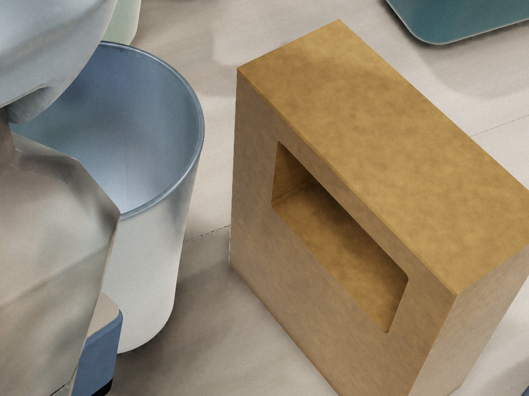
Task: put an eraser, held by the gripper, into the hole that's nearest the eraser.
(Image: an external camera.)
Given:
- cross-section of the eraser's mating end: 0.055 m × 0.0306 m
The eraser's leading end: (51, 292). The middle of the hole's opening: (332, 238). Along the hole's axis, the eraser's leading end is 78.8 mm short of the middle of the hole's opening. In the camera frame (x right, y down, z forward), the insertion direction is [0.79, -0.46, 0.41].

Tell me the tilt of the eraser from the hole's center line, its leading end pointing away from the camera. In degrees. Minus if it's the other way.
20

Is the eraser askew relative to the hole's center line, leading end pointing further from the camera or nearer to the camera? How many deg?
20 deg further

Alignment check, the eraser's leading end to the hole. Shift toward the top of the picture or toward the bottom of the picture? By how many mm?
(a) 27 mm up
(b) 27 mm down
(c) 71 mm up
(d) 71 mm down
b

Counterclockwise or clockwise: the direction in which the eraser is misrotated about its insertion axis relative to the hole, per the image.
counterclockwise

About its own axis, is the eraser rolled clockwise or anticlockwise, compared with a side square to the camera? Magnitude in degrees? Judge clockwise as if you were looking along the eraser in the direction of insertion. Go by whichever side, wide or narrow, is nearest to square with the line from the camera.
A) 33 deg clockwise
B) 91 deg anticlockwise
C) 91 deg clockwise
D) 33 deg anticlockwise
D

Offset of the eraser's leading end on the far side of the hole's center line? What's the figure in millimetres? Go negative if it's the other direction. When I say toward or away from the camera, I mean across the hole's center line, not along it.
3

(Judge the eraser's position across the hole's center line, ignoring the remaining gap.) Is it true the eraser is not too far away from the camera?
No
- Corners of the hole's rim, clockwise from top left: (277, 139), (409, 277), (386, 335), (270, 206)
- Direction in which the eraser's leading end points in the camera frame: [0.59, -0.41, 0.70]
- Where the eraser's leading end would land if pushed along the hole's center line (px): (284, 163)
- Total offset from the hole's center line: 27 mm
